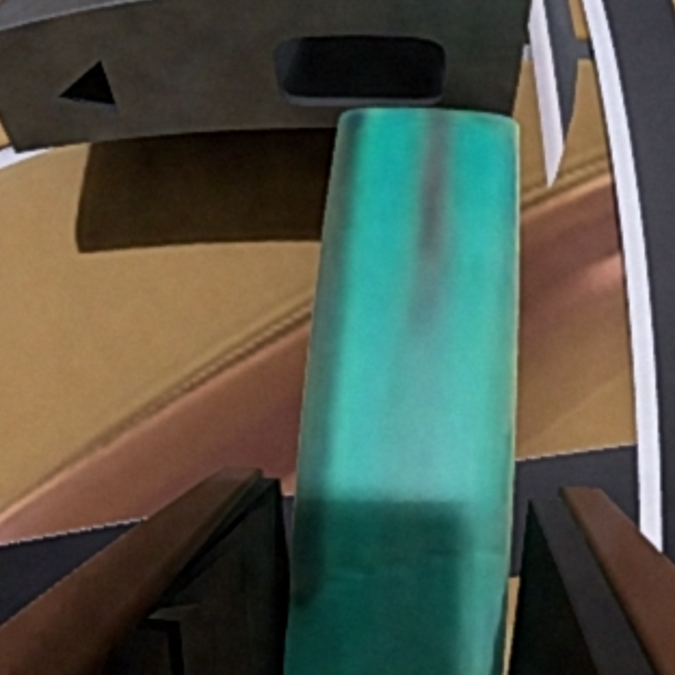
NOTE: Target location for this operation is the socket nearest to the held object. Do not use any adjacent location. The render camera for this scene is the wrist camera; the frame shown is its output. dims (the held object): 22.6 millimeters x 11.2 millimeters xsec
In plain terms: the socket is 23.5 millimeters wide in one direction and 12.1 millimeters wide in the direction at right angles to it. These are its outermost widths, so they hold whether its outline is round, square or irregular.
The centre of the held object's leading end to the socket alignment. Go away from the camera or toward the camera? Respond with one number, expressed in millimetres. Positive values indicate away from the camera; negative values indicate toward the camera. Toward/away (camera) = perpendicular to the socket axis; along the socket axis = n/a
-1.4
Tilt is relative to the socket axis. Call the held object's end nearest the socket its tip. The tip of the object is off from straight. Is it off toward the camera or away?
toward
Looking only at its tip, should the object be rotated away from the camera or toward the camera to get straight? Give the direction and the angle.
Away from the camera, 15°
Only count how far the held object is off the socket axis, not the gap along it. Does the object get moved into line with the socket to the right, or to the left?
left
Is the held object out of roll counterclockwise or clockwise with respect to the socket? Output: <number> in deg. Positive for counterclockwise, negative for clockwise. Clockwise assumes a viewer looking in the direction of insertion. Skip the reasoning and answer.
0
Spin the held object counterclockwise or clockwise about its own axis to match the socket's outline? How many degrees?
0°
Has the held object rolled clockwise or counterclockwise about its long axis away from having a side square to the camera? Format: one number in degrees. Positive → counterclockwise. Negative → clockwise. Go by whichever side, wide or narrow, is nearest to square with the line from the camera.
1
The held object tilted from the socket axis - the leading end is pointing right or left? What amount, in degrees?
Left, 2°
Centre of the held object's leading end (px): (429, 126)
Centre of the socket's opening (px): (359, 72)
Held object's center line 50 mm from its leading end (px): (403, 512)
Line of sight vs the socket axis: 31°
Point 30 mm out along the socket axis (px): (325, 212)
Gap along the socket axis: 9.2 mm
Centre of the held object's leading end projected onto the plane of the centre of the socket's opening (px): (432, 90)
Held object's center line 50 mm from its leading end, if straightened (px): (399, 475)
